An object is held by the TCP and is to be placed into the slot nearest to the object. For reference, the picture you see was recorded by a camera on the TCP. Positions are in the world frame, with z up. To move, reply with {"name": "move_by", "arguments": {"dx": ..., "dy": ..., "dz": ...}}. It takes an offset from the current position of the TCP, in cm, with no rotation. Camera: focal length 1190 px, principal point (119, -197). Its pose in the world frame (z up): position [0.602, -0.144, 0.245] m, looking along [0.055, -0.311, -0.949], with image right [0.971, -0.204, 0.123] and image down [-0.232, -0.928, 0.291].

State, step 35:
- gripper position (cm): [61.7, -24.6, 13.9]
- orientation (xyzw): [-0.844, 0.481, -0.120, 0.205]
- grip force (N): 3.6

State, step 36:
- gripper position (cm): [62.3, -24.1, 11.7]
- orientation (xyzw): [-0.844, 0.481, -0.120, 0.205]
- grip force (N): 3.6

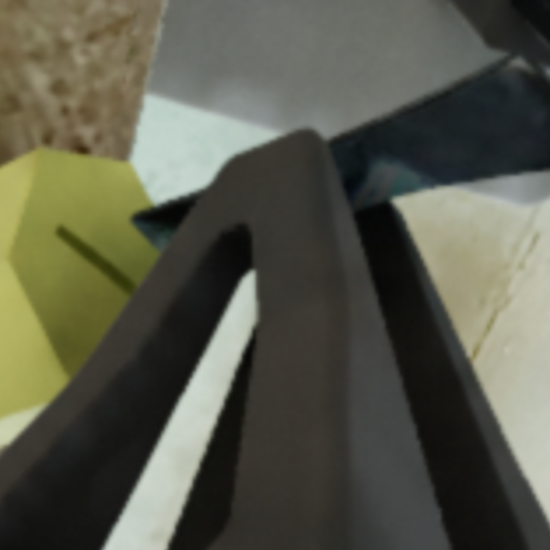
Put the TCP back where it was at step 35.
{"name": "move_by", "arguments": {"dx": -0.6, "dy": -0.5, "dz": 2.2}}

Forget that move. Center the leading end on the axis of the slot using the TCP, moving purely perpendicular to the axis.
{"name": "move_by", "arguments": {"dx": -0.5, "dy": 0.4, "dz": 0.4}}

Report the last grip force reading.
3.6 N

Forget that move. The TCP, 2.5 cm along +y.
{"name": "move_by", "arguments": {"dx": 0.0, "dy": 2.5, "dz": 0.0}}
